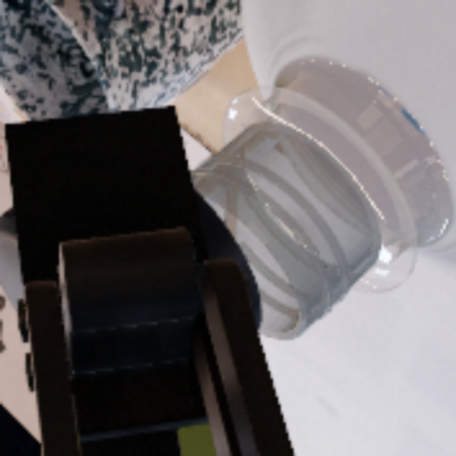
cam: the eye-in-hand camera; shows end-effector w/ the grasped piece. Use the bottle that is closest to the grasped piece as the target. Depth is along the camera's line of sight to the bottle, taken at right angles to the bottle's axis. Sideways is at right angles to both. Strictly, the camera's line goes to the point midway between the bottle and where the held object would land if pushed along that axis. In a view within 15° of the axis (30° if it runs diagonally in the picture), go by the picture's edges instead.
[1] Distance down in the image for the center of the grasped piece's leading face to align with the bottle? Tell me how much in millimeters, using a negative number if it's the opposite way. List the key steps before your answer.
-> Leading end at (171, 240), bottle at (230, 267)
Gap along the axis ≈ 5.1 mm
Pushed straight on, it lands at (200, 216)
Its miss has a component of 58.4 px up in the image
Scale that way ≈ 7.96 px/mm
Offset = 58.4 / 7.96 = 7.3 mm
Answer: 7.3

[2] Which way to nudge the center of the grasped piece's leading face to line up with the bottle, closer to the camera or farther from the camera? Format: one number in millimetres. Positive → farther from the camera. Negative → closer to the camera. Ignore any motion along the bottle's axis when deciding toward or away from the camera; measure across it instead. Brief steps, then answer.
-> Leading end at (171, 240), bottle at (230, 267)
Gap along the axis ≈ 5.1 mm
Pushed straight on, it lands at (200, 216)
Its miss has a component of 11.1 px closer to the camera
Scale that way ≈ 3.28 px/mm
Offset = 11.1 / 3.28 = 3.4 mm
Answer: 3.4

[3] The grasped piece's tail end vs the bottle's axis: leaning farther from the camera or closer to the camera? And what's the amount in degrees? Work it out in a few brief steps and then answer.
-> Leading end at (171, 240)
10 mm back along its center line: (112, 290)
If it were straight, that would be at (112, 290)
The difference has a component of 0.1 px closer to the camera
At about 2.66 px/mm, that's 0.1 / 2.66 = 0.0 mm
Its tail end leans asin(0.0 / 10) = 0° that way
Answer: 0°

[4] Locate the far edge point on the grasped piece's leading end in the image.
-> (140, 271)

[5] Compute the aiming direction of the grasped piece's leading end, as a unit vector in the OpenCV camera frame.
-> [0.72, -0.59, 0.37]
